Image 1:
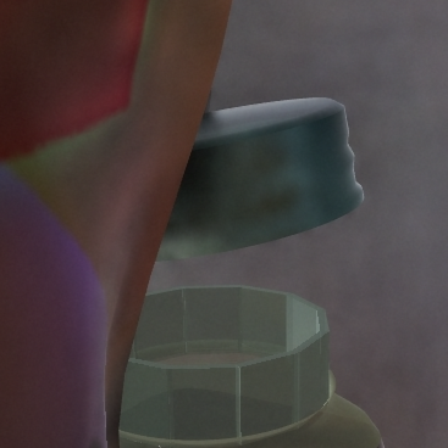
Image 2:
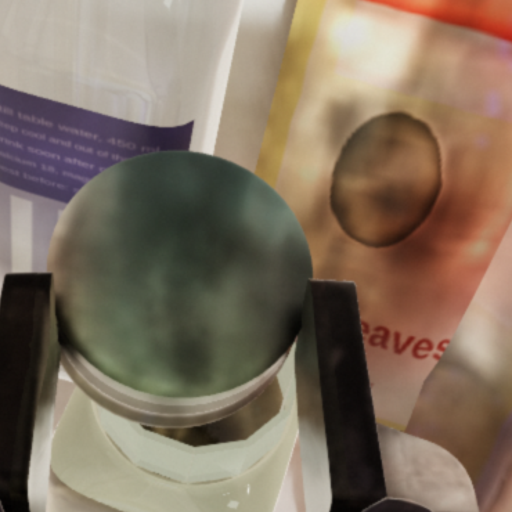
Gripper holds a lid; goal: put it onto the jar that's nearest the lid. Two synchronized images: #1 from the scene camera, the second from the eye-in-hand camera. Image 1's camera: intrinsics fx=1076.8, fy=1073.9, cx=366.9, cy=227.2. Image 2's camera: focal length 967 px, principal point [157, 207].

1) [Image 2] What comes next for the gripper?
Tilt the lid's back end 11° away from the camera, pivoting on its lower end. Move the lid 6.7 mm right and 0.8 mm towards the camera. Then push it straight on.
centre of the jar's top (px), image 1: [208, 322]
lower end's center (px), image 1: [227, 222]
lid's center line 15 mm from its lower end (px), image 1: [208, 131]
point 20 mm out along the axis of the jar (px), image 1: [205, 200]
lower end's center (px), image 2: [172, 302]
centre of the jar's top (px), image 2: [198, 356]
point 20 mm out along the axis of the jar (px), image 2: [212, 297]
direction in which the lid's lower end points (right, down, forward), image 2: [-0.06, 0.47, 0.88]
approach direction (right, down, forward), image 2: [-0.08, 0.63, 0.77]
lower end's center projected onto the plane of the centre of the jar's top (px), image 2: [164, 345]
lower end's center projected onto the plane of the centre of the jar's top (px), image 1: [229, 309]
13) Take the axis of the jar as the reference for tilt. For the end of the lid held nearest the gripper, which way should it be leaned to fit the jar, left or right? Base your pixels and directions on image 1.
right
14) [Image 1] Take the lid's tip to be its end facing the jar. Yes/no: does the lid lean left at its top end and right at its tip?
yes
